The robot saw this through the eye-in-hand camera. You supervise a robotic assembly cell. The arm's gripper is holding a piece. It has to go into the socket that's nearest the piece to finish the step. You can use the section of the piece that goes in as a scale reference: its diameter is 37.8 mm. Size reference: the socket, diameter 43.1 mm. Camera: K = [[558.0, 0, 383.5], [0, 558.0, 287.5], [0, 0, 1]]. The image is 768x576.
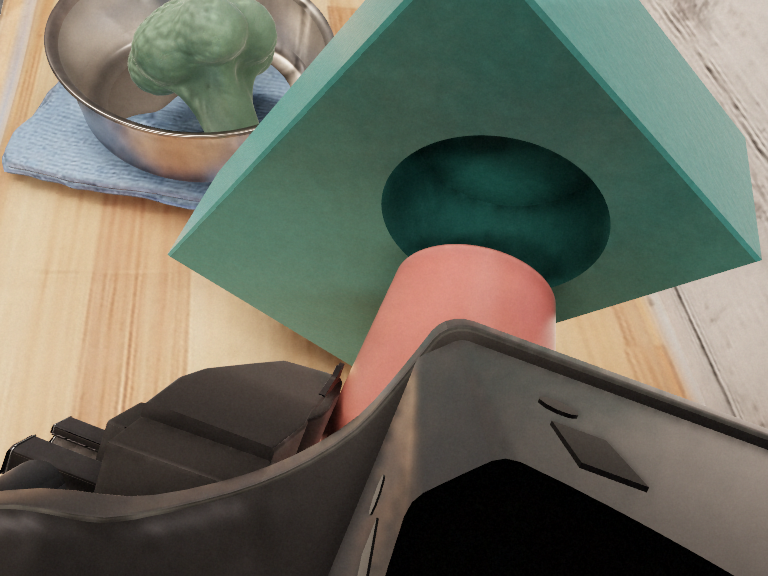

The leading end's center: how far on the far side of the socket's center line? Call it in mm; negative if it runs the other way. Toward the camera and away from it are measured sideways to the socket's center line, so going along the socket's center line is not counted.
13
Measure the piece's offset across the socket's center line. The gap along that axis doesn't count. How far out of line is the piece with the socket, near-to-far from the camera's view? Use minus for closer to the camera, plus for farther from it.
+13 mm
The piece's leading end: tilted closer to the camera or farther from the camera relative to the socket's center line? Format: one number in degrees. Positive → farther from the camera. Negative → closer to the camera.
0
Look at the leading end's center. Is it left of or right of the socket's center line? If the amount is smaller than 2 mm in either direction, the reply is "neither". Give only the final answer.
neither
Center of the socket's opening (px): [489, 226]
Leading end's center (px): [473, 294]
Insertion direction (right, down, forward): [0.26, -0.80, 0.54]
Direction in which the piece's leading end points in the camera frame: [0.27, -0.80, 0.54]
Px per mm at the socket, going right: 5.3
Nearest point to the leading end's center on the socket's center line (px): [483, 255]
